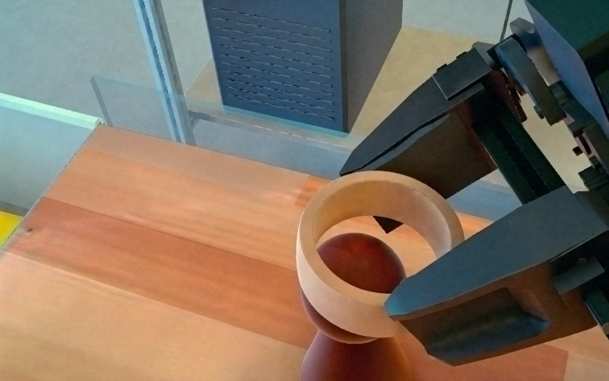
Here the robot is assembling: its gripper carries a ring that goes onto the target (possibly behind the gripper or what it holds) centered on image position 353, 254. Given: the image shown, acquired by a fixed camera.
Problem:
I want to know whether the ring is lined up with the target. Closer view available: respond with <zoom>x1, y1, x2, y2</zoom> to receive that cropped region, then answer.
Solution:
<zoom>280, 121, 540, 381</zoom>
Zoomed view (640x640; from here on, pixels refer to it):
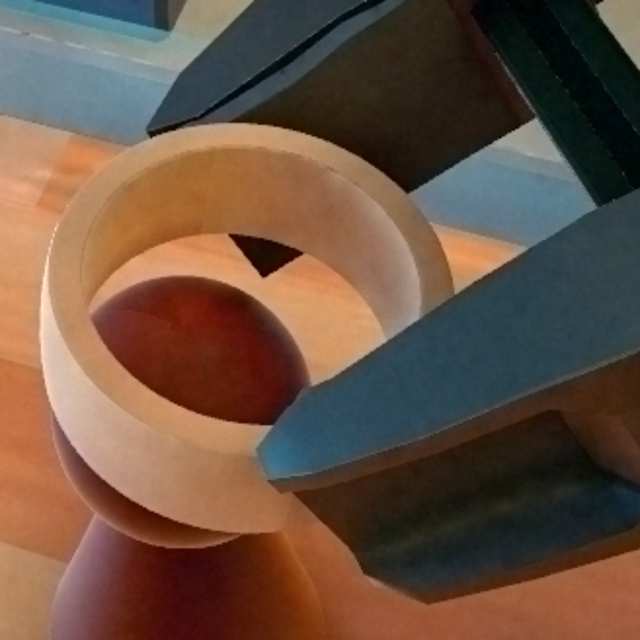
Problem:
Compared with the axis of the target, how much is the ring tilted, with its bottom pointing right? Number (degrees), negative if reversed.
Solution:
-6
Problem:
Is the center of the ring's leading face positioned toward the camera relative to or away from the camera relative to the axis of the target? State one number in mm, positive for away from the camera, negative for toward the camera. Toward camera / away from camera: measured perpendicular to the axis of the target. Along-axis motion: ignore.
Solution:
-7
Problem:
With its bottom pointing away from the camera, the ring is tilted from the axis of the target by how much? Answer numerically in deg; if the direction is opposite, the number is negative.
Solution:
1
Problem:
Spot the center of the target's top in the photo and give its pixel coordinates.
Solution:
(180, 328)
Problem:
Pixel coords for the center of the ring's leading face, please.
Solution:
(234, 361)
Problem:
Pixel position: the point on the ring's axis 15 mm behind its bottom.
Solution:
(251, 279)
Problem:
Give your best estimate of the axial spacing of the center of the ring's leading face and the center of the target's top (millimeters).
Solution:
4 mm
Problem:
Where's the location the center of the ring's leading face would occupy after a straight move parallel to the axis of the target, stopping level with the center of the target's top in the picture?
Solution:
(234, 380)
